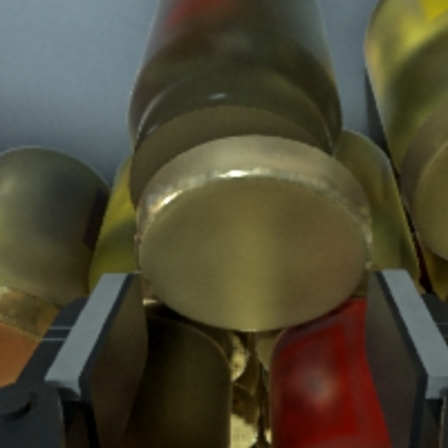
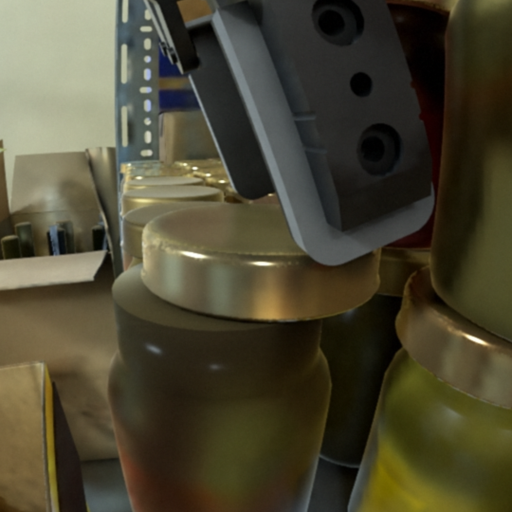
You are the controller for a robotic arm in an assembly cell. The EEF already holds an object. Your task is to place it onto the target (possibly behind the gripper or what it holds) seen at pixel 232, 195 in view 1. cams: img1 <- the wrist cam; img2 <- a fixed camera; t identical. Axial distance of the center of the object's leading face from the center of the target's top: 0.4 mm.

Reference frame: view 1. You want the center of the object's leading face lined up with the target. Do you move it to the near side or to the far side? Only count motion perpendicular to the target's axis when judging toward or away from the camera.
Near side
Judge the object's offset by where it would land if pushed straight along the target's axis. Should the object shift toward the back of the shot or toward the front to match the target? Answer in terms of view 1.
Toward the front
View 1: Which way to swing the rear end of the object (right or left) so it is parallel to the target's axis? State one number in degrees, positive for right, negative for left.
0
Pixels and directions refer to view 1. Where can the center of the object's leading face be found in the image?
[253, 229]
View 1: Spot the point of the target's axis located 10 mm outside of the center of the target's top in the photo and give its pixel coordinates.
[231, 229]
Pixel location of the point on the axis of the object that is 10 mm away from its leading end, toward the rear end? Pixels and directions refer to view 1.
[254, 263]
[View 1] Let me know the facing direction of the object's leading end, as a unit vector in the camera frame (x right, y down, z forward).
[-0.01, -0.72, 0.70]
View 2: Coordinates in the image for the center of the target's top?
[218, 280]
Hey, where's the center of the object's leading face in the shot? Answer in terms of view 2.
[260, 270]
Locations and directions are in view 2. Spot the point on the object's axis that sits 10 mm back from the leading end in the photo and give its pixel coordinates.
[262, 225]
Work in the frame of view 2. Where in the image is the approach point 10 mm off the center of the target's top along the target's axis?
[218, 232]
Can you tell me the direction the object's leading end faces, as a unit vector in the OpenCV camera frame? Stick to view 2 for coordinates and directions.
[-0.01, 0.94, 0.35]
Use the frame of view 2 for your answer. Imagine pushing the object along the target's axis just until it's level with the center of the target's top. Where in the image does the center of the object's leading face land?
[260, 272]
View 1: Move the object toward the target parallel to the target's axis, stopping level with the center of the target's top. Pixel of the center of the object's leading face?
[253, 228]
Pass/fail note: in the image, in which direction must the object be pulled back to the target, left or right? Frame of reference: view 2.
Left
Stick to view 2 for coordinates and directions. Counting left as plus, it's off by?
-8.7 mm
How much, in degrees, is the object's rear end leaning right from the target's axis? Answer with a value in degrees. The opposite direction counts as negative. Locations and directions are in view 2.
0
